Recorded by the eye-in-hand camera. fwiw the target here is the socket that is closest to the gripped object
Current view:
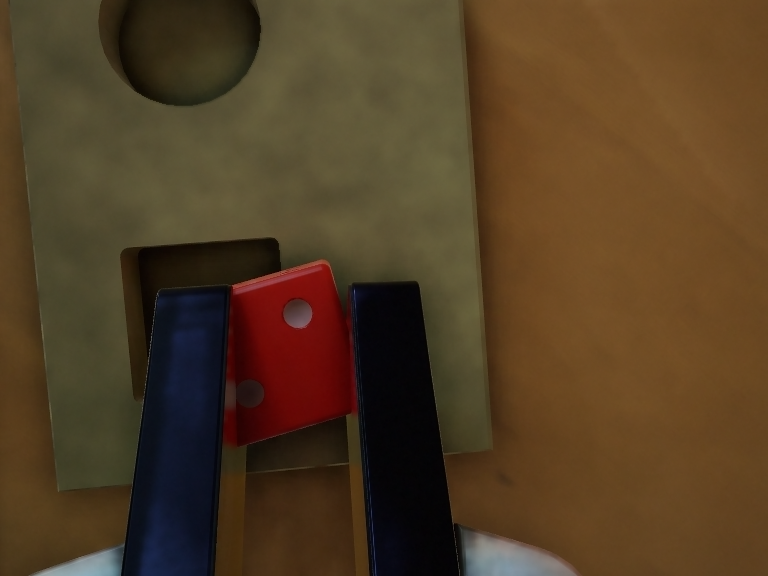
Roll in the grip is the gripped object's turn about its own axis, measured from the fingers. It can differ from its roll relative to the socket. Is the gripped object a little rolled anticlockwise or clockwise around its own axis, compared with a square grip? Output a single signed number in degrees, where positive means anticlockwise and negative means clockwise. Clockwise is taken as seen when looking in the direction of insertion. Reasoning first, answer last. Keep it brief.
Across its leading end, its midline runs from (220, 356) to (345, 319)
Square in the fingers, that would run from (217, 340) to (348, 336)
So it's rolled about 15° anticlockwise
=> 15
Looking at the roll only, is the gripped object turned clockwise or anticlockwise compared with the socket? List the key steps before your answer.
Across its leading end, its midline runs from (220, 356) to (345, 319)
Matched to the socket, that would run from (217, 343) to (348, 332)
So it's rolled about 12° anticlockwise
=> Anticlockwise
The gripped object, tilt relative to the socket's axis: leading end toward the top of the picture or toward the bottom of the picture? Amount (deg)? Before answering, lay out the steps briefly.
Leading end at (283, 338)
10 mm back along its center line: (278, 350)
If it were straight, that would be at (279, 348)
The difference has a component of 1.2 px toward the bottom of the picture
At about 9.35 px/mm, that's 1.2 / 9.35 = 0.1 mm
Its tail end leans asin(0.1 / 10) = 1° that way, so its leading end points toward the top of the picture
=> Up, 1°
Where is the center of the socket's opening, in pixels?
(206, 320)
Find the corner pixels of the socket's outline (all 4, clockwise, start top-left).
(119, 248), (278, 236), (291, 390), (134, 404)
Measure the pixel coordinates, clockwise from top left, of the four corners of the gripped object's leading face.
(201, 294), (327, 257), (363, 381), (239, 418)
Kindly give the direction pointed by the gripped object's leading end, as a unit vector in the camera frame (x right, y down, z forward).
[-0.08, -0.06, 0.99]
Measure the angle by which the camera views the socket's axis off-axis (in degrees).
10°
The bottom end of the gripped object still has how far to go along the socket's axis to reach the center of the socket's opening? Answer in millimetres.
Can't tell exactly from nearly end-on: probably 0 to 8 mm. A side view would settle it.
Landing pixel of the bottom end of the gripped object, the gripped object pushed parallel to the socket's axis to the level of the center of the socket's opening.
(284, 335)
